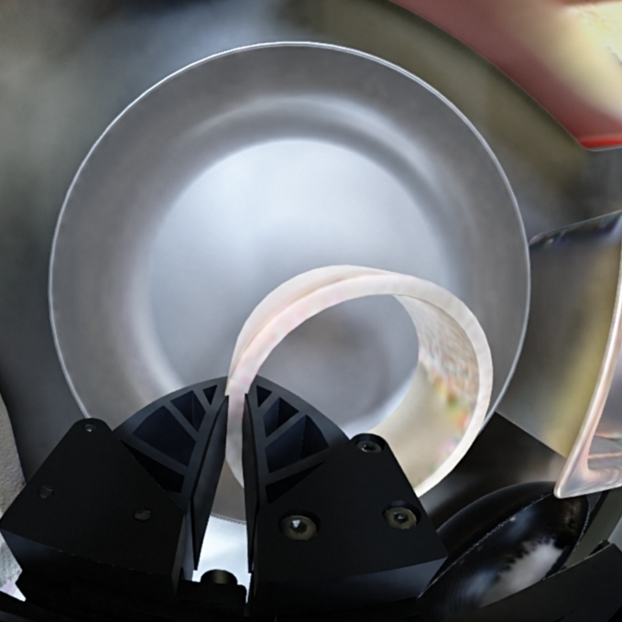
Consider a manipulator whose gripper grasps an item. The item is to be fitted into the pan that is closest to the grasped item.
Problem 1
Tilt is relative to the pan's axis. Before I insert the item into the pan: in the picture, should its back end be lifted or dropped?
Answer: Lifted
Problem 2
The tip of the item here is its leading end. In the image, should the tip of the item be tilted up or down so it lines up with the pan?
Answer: down
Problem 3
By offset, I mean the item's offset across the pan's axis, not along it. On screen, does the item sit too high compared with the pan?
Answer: No
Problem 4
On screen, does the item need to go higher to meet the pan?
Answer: Yes
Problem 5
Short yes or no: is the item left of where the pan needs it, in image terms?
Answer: No
